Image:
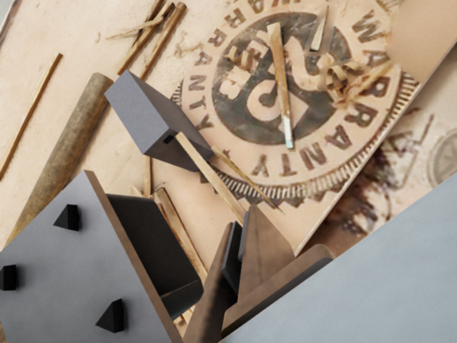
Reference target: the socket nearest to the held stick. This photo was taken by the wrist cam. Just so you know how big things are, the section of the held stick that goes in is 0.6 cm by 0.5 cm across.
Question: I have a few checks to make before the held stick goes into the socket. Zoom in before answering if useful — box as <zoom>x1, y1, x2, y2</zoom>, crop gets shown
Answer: <zoom>140, 100, 240, 200</zoom>
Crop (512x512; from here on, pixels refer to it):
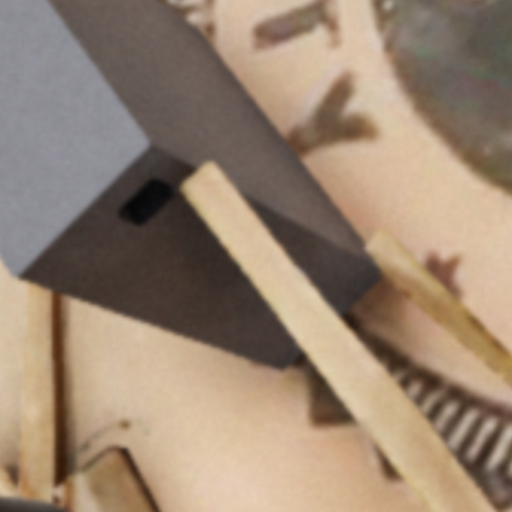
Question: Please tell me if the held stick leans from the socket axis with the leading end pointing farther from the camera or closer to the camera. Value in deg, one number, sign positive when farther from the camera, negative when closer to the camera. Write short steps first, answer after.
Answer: If it were straight, the held stick would be seen about 56° from end-on
It's seen about 67° from end-on
Its back end leans 67 - 56 = 11° farther from the camera, so its leading end points closer to the camera
Answer: -11
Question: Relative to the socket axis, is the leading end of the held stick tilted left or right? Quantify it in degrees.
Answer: Left, 2 deg
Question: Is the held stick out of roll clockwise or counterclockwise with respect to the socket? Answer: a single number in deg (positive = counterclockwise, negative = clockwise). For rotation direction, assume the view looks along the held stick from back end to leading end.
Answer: -8
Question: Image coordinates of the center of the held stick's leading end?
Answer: [200, 178]
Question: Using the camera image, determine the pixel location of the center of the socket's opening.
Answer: [146, 202]
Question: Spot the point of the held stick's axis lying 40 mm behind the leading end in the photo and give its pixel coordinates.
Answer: [412, 445]
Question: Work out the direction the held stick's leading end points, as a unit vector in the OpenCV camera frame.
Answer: [-0.62, -0.76, 0.19]
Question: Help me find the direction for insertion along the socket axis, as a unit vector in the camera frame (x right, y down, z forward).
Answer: [-0.57, -0.73, 0.38]
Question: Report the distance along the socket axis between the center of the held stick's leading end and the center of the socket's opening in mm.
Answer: 2.3 mm
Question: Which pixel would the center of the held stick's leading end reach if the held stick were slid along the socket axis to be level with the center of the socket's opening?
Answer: [190, 165]
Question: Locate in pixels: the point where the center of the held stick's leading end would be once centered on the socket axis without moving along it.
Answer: [156, 216]
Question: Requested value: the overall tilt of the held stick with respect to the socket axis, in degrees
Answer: 12 deg
